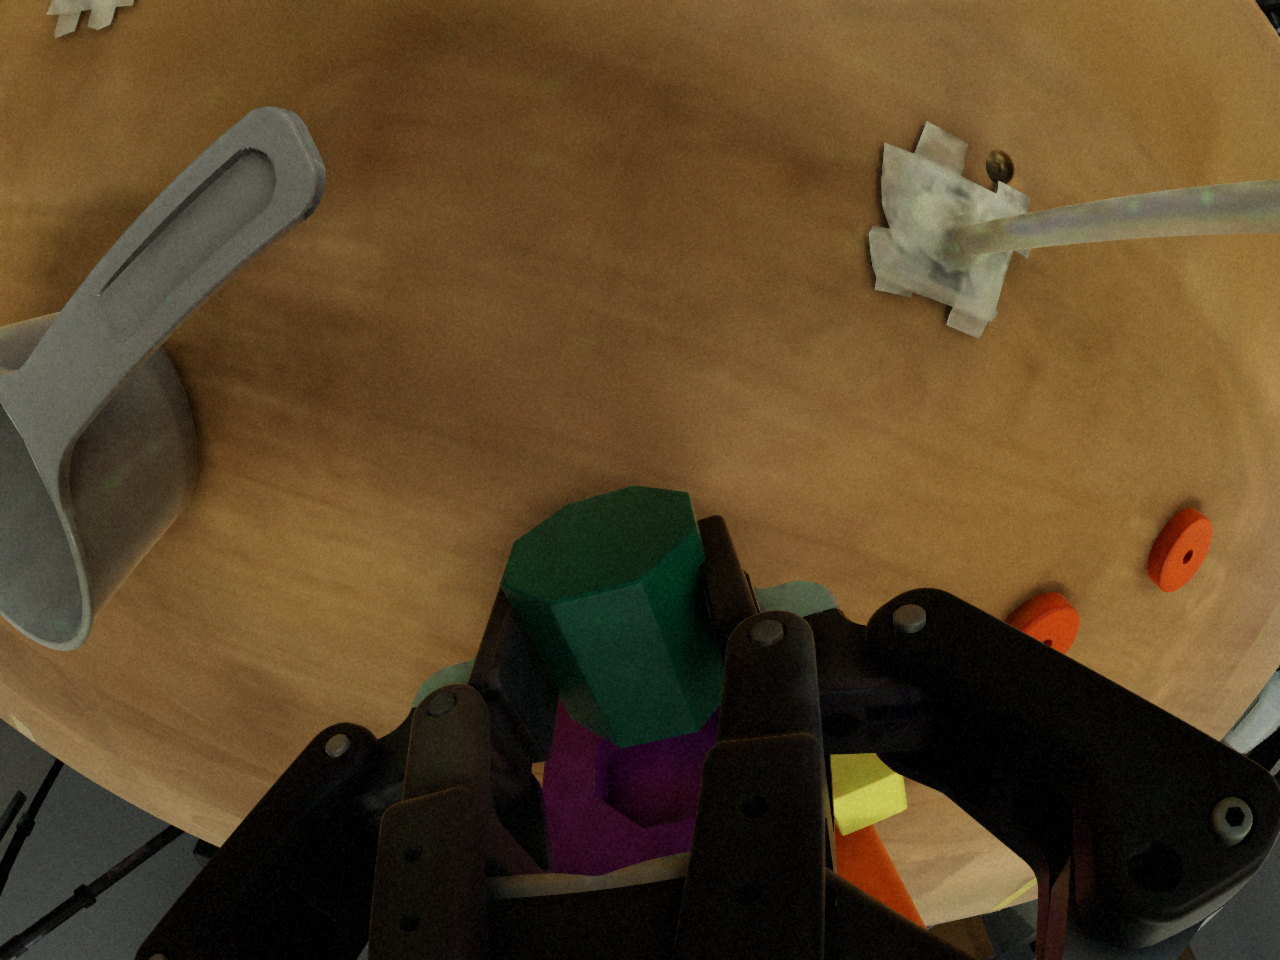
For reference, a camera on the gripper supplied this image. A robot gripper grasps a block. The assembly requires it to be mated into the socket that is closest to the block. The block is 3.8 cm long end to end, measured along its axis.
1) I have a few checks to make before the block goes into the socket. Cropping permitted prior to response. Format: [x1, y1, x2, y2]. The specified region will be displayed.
[410, 410, 880, 880]
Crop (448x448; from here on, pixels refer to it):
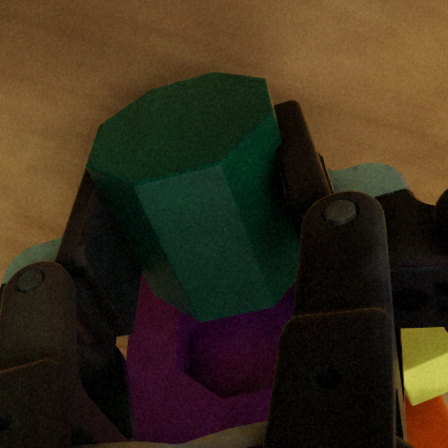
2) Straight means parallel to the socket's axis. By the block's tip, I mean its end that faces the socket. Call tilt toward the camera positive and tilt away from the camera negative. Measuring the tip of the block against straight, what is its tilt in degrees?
+3°
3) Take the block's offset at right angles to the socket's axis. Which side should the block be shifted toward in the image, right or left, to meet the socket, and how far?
Left, 4 mm
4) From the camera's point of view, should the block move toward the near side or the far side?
Toward the near side.
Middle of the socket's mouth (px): (248, 328)
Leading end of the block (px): (233, 255)
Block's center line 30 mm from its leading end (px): (191, 152)
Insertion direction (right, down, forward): [0.28, 0.86, 0.44]
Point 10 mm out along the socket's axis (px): (238, 306)
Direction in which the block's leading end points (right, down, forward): [0.29, 0.88, 0.39]
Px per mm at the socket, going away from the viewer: 3.0
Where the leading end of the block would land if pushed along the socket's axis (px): (256, 312)
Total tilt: 3°
